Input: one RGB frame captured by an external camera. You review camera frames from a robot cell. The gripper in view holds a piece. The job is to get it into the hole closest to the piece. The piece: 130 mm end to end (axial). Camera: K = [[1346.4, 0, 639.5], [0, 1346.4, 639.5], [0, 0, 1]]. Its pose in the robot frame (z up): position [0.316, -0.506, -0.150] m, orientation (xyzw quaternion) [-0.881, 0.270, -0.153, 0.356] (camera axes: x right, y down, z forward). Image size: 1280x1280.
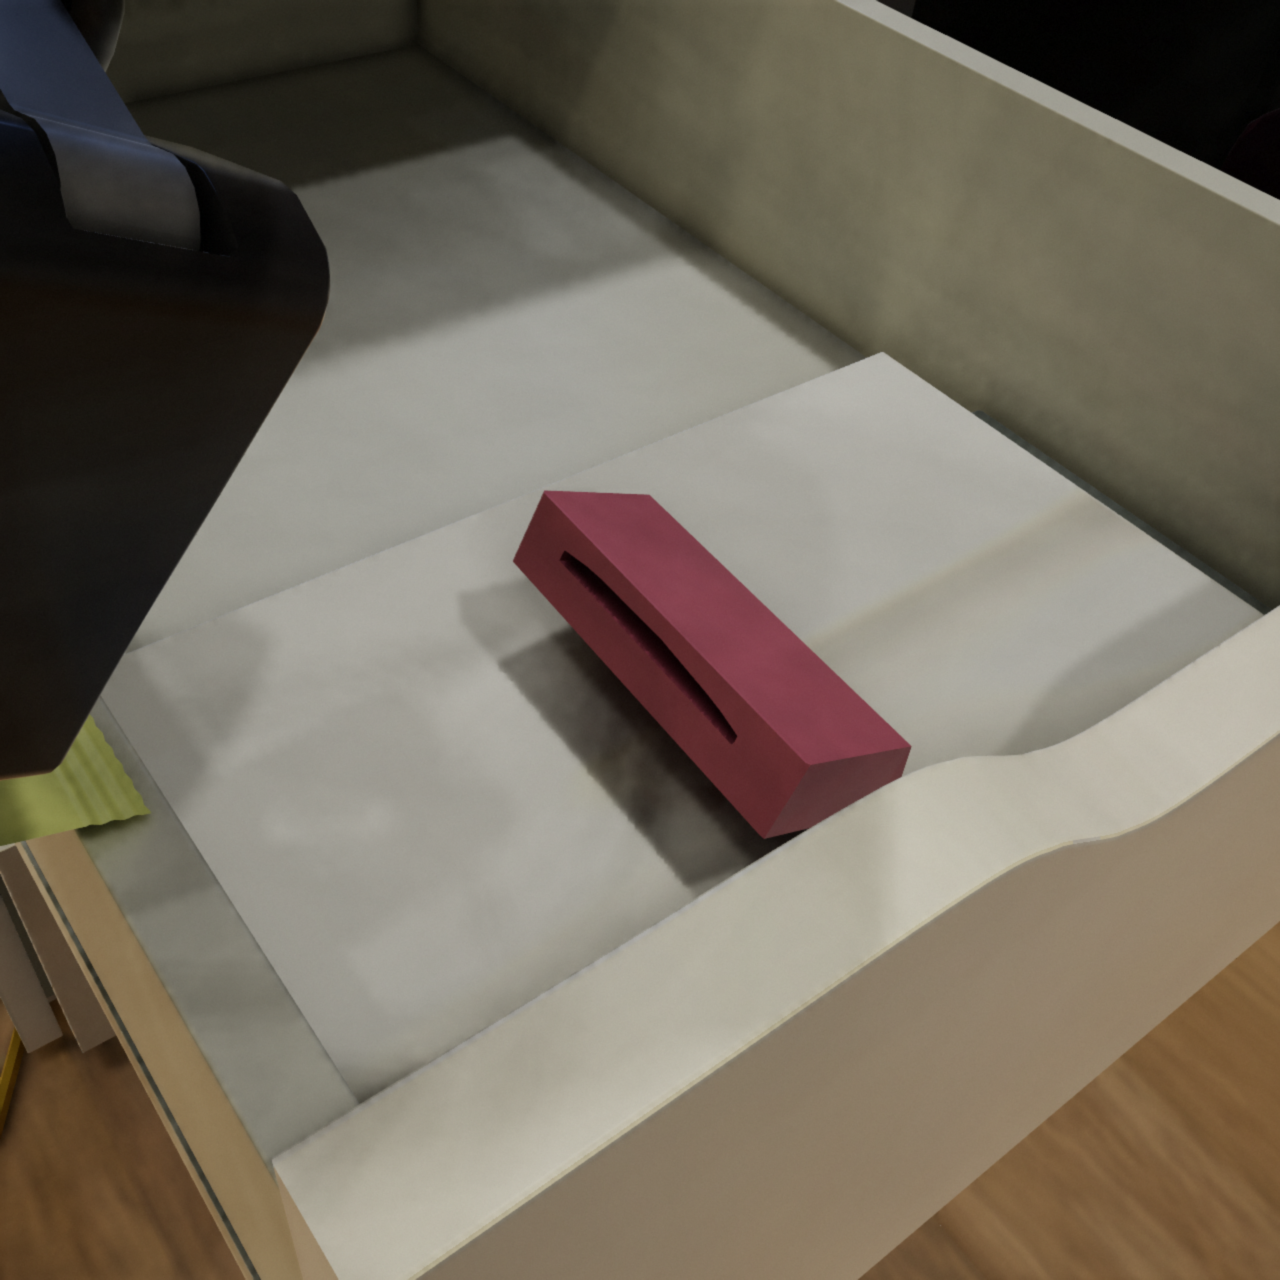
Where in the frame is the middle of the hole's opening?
(645, 638)
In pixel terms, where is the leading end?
(66, 675)
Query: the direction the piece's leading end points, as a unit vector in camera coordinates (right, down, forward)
[0.67, -0.07, 0.74]
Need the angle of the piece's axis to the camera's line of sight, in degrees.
65
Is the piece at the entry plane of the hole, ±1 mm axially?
No
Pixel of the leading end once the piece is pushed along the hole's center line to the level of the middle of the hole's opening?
(645, 637)
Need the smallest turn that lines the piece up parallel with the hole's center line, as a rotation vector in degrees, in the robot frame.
[-1, -1, -3]
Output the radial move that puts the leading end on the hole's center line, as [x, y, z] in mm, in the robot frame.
[-0.1, 0.0, -0.1]
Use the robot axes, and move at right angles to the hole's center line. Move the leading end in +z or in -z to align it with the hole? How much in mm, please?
0.1 mm -z
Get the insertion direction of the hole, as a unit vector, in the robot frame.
[0.91, 0.00, -0.41]
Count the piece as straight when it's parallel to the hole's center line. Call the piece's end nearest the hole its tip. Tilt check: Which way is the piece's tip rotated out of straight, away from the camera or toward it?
The tip is rotated 3° away from the camera.
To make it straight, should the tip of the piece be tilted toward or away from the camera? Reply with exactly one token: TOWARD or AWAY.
TOWARD
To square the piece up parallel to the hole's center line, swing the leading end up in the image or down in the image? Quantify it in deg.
1° down
